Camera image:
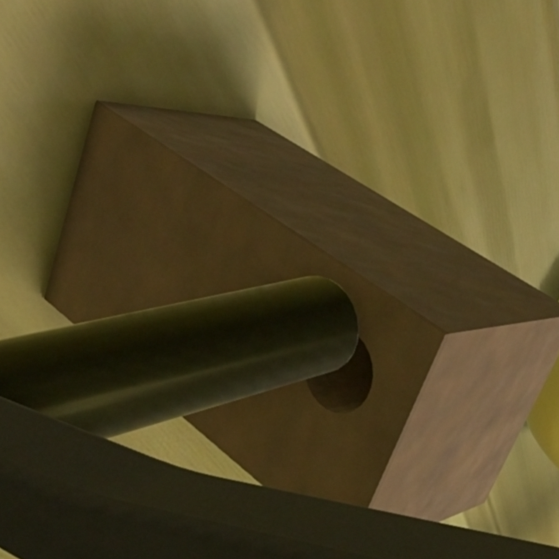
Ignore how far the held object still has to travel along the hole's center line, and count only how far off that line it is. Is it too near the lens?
Yes
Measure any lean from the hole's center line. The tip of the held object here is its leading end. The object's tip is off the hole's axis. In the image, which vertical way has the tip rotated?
Up
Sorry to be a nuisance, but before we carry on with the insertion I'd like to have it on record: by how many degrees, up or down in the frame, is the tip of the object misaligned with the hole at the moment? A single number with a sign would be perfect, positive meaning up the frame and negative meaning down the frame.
+6°
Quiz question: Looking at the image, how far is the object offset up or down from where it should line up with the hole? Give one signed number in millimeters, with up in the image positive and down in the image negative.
+7.1 mm
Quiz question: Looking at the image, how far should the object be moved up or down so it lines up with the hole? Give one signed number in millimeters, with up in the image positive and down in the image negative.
-7.1 mm
